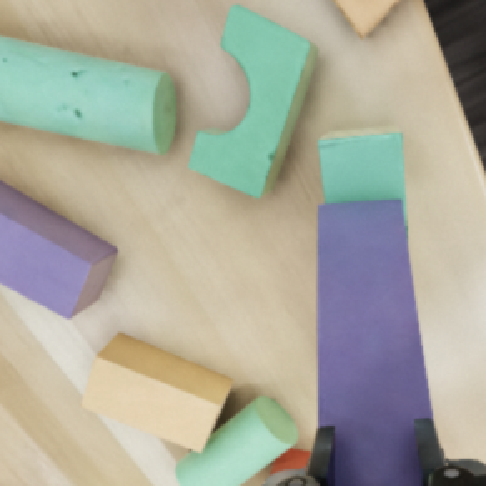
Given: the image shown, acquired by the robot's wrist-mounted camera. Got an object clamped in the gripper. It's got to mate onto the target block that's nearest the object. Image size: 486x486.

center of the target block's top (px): (373, 306)
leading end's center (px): (366, 283)
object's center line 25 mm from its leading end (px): (365, 300)
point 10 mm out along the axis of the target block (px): (373, 313)
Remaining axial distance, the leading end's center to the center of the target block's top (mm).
Hard to tell from this far: roughly 0 to 27 mm. A closer look would settle it.
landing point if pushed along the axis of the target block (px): (366, 282)
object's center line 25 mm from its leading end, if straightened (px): (365, 300)
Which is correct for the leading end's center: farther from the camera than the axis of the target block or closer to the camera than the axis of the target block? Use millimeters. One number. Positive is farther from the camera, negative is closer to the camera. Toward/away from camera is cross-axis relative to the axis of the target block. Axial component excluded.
-12
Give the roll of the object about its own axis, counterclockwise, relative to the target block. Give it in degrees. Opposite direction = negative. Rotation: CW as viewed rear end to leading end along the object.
-1
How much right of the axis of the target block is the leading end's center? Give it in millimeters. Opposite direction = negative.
-4
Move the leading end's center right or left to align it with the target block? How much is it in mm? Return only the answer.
4 mm right
